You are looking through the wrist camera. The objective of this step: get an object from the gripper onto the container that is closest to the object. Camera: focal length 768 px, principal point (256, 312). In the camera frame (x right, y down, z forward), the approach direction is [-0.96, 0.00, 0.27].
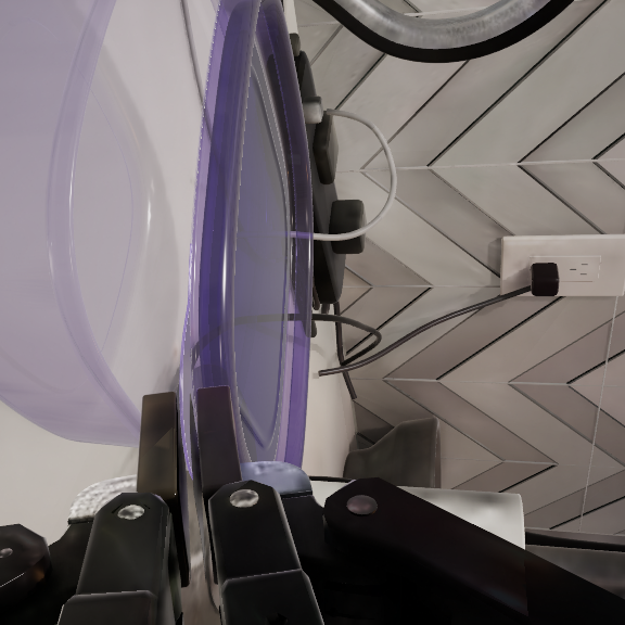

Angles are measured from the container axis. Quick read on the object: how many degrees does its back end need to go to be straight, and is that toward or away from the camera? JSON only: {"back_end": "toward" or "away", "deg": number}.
{"back_end": "toward", "deg": 5.1}
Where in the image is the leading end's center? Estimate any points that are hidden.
(257, 267)
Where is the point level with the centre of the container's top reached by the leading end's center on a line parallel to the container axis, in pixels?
(204, 268)
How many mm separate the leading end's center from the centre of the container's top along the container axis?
19.3 mm
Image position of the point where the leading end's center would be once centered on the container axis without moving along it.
(254, 207)
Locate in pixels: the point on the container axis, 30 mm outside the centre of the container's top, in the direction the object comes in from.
(284, 206)
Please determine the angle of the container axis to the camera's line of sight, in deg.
70.4 degrees
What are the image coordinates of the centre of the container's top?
(201, 209)
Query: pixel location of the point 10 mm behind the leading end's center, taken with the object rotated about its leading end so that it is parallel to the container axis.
(285, 267)
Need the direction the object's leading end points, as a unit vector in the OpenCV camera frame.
[-0.98, 0.00, 0.18]
